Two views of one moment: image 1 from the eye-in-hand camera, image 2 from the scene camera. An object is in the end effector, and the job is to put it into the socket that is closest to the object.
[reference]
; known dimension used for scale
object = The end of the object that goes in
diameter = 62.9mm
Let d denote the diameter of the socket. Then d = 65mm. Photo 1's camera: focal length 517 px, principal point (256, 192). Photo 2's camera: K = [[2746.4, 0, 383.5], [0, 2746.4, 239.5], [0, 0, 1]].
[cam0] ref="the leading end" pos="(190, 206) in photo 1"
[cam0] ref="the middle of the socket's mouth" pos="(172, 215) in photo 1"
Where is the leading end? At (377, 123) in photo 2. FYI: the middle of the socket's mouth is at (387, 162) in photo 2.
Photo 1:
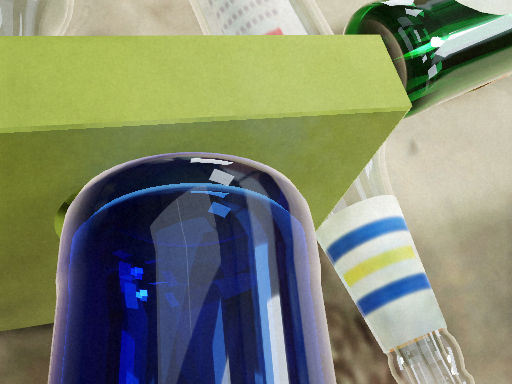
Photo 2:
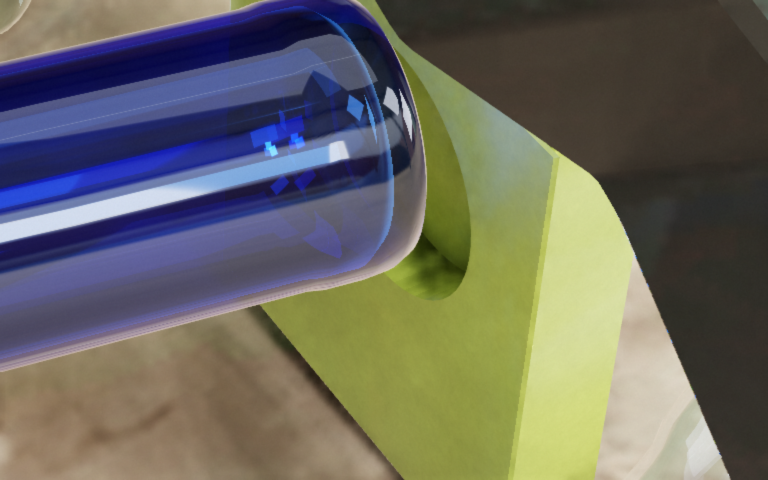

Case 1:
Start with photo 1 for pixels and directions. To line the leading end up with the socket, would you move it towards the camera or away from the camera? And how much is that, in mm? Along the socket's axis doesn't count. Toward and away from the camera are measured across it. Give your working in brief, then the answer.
Photo 1: leading end at (190, 206), socket at (172, 215)
Photo 2: leading end at (377, 123), socket at (387, 162)
Let g be the gap along the axis, d the offset away from photo 1's camera, and s the offset to the right in photo 1
s ≈ 5.3 mm
In photo 1 it looks -1.7 mm out along the axis: 0.9 g + 0.43 d - 0.01 s = -1.7
In photo 2 it looks -8.8 mm across the axis (down is positive): 0.79 d + 0.62 s = -8.8
Solving: g = 5.5 mm, d = -15.3 mm
Answer: 15.3 mm away

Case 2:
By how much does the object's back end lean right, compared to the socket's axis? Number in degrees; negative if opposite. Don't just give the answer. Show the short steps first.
Leading end at (190, 206)
30 mm back along its center line: (193, 318)
If it were straight, that would be at (212, 316)
The difference has a component of 18.7 px left
At about 4.25 px/mm, that's 18.7 / 4.25 = 4.4 mm
Its back end leans asin(4.4 / 30) = 8° that way, so its leading end points right
Answer: -8

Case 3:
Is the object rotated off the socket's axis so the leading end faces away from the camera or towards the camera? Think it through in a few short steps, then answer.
Leading end at (190, 206)
30 mm back along its center line: (193, 318)
If it were straight, that would be at (212, 316)
The difference has a component of 1.0 px towards the camera
At about 1.04 px/mm, that's 1.0 / 1.04 = 1.0 mm
Its back end leans asin(1.0 / 30) = 2° that way, so its leading end points away from the camera
Answer: Away
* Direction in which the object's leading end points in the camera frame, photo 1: [-0.09, -0.87, 0.48]
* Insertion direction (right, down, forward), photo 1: [-0.23, -0.87, 0.44]
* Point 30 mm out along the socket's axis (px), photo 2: (271, 208)
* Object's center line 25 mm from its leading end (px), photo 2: (270, 150)
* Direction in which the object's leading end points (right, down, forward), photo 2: [0.91, -0.24, 0.34]
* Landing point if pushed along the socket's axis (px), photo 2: (398, 115)
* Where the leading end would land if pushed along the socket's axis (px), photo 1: (187, 188)

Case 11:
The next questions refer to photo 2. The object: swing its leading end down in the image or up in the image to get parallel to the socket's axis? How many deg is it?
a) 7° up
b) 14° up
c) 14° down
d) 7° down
a

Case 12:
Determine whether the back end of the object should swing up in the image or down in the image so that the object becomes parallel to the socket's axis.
Down
